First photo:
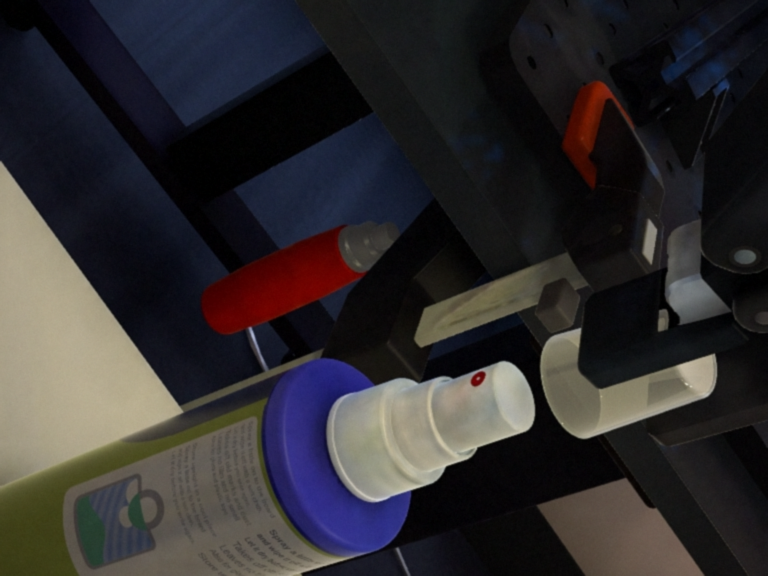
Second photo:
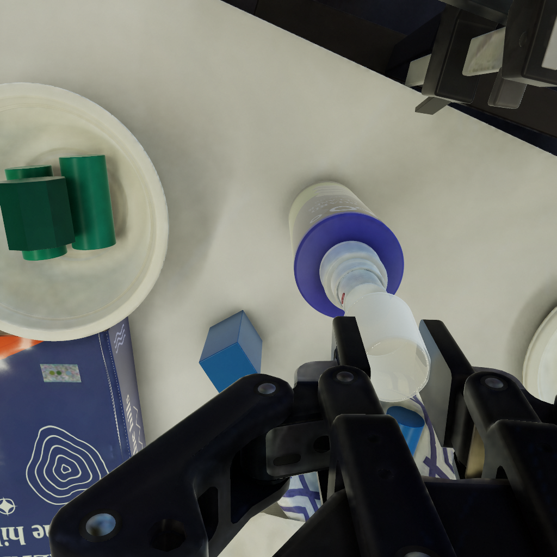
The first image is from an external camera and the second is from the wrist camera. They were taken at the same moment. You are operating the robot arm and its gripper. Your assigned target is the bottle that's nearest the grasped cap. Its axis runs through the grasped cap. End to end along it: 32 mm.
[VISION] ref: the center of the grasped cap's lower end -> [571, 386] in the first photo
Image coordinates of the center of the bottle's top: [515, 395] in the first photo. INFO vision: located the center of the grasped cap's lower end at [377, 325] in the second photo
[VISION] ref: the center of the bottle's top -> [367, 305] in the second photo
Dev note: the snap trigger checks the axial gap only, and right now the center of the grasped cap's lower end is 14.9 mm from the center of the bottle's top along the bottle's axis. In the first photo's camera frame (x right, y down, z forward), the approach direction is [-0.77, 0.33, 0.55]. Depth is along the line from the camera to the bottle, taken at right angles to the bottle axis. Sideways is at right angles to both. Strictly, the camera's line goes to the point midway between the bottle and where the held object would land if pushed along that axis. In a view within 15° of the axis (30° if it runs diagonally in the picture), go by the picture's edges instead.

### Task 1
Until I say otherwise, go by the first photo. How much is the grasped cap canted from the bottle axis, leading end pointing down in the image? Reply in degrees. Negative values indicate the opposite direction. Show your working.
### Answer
Leading end at [571, 386]
10 mm back along its center line: [608, 374]
If it were straight, that would be at [609, 373]
The difference has a component of 1.0 px down in the image
At about 4.49 px/mm, that's 1.0 / 4.49 = 0.2 mm
Its rear end leans asin(0.2 / 10) = 1° that way, so its leading end points up in the image
Answer: -1
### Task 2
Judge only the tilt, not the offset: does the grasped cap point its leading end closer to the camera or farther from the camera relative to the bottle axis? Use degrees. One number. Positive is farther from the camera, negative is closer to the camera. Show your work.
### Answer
If it were straight, the grasped cap would be seen about 62° from end-on
It's seen about 59° from end-on
Its rear end leans 62 - 59 = 3° closer to the camera, so its leading end points farther from the camera
Answer: 3
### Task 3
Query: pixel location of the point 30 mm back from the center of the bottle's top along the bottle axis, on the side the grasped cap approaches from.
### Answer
[625, 357]
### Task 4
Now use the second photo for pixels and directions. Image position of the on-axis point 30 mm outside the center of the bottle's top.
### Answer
[382, 337]
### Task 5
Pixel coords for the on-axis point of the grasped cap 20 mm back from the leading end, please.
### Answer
[387, 352]
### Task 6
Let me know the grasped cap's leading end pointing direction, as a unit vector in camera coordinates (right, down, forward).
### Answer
[0.02, -0.33, 0.94]
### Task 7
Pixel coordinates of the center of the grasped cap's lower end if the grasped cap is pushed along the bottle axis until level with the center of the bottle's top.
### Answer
[370, 310]
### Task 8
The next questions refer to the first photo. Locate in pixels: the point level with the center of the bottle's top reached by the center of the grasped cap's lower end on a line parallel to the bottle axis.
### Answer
[518, 404]
